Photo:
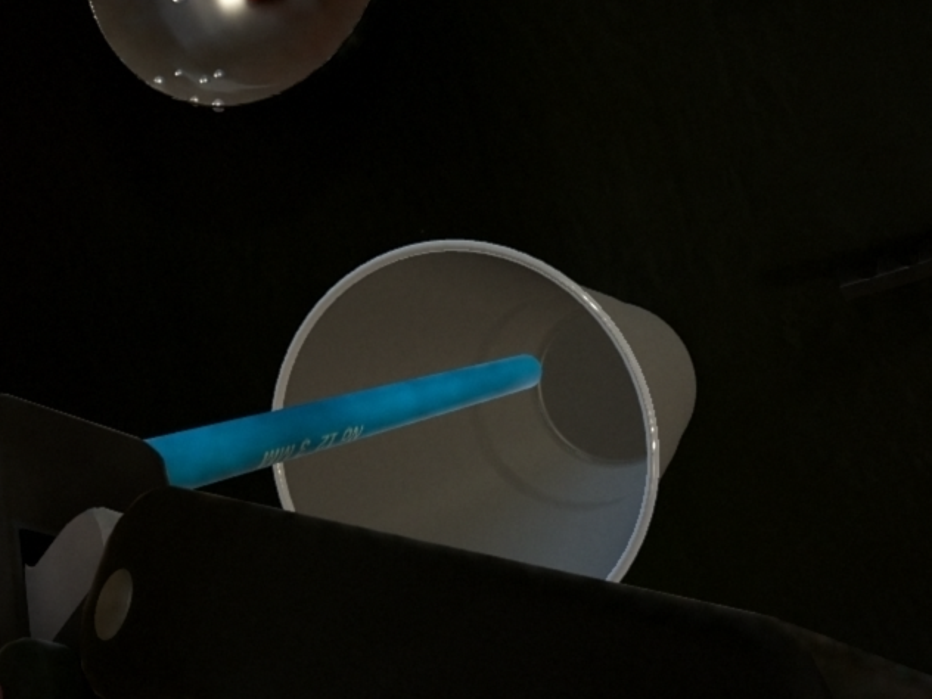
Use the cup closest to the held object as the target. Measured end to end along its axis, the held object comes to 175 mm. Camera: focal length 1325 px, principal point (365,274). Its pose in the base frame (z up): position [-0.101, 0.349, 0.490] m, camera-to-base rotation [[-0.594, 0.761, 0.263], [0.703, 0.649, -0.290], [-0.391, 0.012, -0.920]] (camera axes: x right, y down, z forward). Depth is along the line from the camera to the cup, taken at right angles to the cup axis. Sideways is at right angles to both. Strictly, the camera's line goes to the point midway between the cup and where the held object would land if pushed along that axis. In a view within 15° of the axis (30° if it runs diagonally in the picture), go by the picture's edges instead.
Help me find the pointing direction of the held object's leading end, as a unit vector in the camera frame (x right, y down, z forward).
[0.43, -0.02, 0.90]
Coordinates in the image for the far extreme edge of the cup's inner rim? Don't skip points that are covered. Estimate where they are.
(286,503)
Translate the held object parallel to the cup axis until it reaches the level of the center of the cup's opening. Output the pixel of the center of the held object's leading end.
(554,363)
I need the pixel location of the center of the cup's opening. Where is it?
(451,447)
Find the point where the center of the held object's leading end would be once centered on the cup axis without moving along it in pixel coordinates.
(417,460)
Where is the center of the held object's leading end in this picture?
(527,370)
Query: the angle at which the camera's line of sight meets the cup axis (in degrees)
21
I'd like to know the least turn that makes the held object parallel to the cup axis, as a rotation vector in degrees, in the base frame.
[-2, -2, 0]
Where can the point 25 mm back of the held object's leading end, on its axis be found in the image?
(486,381)
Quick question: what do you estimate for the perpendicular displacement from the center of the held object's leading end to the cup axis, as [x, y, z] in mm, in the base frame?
[32.0, -5.8, 0.0]
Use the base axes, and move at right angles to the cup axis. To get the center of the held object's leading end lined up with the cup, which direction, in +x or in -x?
+x
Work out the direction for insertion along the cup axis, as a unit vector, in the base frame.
[0.00, 0.00, -1.00]
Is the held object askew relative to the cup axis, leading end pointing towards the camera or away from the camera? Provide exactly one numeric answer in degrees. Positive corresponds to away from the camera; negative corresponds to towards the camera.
-3
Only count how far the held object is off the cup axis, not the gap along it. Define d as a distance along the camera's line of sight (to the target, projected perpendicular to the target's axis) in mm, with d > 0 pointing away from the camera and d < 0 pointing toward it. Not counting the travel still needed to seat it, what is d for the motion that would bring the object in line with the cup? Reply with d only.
30.8
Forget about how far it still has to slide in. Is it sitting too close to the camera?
Yes
